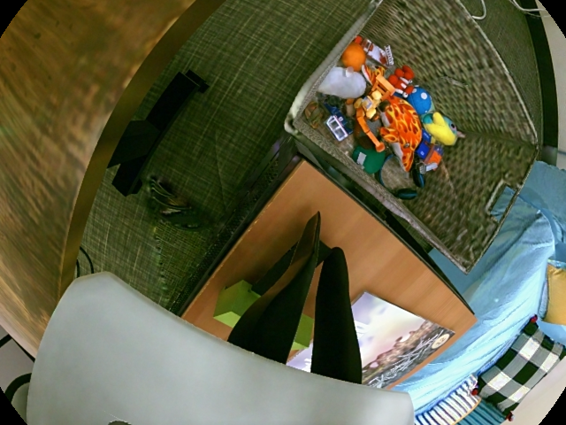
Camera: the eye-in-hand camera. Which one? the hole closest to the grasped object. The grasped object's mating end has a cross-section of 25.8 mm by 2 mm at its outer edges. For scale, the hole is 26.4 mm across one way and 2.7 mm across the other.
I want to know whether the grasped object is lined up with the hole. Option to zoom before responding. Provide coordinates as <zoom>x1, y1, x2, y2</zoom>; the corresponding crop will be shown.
<zoom>230, 200, 340, 310</zoom>
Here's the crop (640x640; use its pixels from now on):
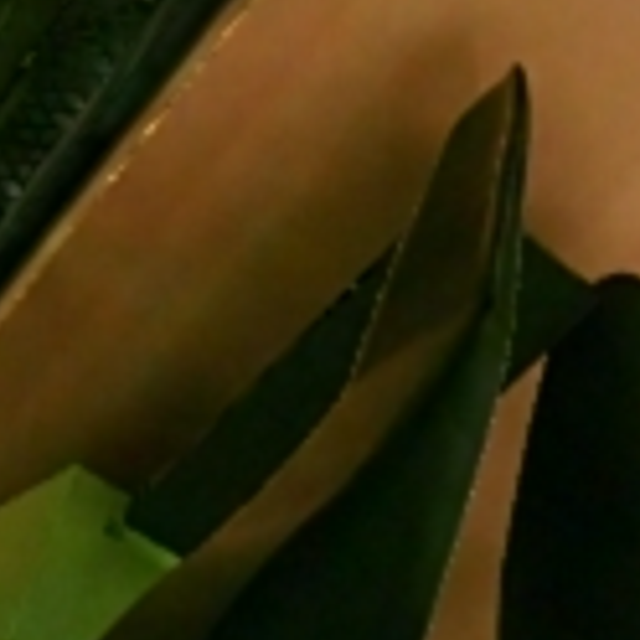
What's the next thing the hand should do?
Tilt the grasped object's back end 17° down in the image and 20° closer to the camera, pivoting on its leading end. Then push it straight in.
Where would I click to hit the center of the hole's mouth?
(182, 568)
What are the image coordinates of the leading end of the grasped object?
(190, 561)
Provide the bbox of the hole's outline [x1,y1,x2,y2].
[102, 516, 257, 617]
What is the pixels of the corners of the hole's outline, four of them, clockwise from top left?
(108, 516), (257, 601), (253, 617), (102, 532)
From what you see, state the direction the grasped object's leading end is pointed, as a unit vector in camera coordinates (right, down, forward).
[-0.66, 0.71, 0.25]
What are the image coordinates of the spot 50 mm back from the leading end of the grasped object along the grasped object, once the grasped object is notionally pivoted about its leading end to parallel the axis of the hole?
(432, 459)
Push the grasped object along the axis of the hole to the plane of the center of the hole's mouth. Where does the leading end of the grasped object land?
(183, 564)
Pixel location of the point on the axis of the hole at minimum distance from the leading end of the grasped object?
(190, 565)
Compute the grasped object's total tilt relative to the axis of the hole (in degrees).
26°
